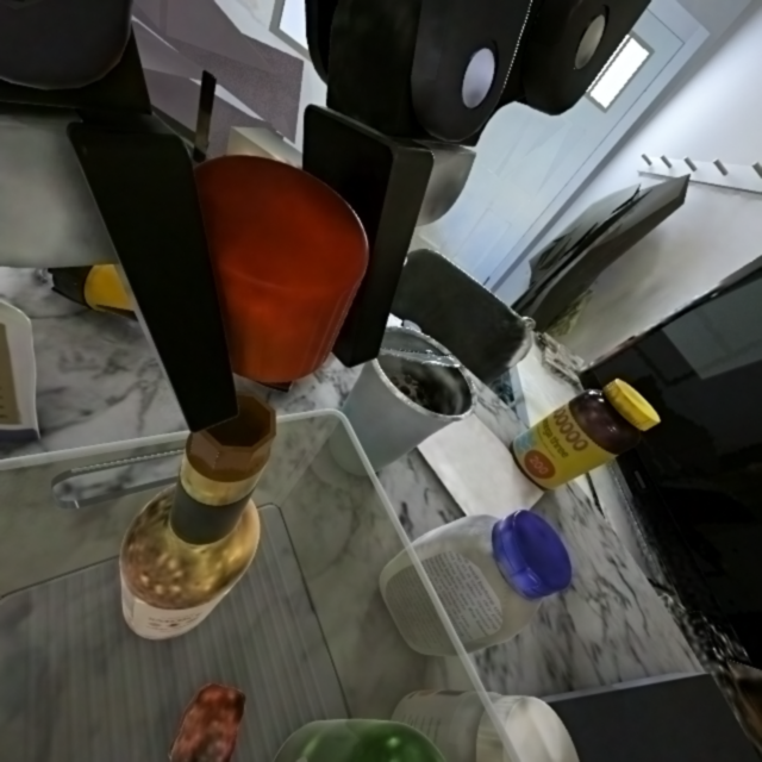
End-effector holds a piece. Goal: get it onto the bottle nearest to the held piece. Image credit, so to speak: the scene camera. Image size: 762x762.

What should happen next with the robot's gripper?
Swing the piece's tail end 2 deg to the right and 18 deg further from the camera, pivoting on its bottom. Shift the piece 0.2 cm further from the camera. Then push it straight on.
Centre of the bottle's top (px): (238, 419)
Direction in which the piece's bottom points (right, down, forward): [-0.43, 0.40, 0.81]
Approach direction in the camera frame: [-0.48, 0.63, 0.61]
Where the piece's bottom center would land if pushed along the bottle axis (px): (234, 424)
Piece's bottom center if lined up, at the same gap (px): (274, 320)
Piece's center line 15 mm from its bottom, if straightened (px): (295, 247)
